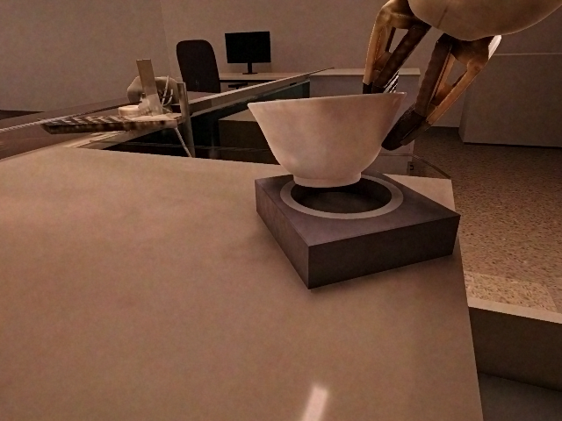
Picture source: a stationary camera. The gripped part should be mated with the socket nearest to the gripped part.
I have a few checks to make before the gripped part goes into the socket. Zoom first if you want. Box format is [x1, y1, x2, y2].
[220, 30, 460, 270]
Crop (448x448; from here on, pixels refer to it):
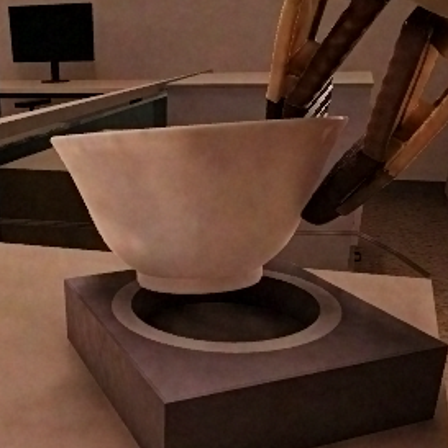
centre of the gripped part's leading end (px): (199, 280)
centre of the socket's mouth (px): (223, 302)
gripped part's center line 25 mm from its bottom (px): (197, 226)
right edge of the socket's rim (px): (319, 305)
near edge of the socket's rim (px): (224, 342)
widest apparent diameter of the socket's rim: 189 px
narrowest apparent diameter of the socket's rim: 70 px
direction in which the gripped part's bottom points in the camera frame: [0.07, 0.95, 0.29]
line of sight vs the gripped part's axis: 77.8°
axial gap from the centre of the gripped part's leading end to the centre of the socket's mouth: 6 mm
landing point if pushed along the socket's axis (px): (198, 292)
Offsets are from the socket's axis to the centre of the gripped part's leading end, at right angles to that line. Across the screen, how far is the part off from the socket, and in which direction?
12 mm to the left
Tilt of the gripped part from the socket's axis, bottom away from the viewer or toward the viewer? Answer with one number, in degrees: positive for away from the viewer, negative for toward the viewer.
-7.9
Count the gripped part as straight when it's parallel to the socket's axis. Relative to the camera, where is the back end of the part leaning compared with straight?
Away from the camera
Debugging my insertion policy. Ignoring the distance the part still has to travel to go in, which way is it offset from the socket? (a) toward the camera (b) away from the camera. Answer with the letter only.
b
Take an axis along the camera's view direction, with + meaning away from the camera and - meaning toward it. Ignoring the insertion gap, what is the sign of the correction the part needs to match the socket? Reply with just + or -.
-
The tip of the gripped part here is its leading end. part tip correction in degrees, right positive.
-3.5
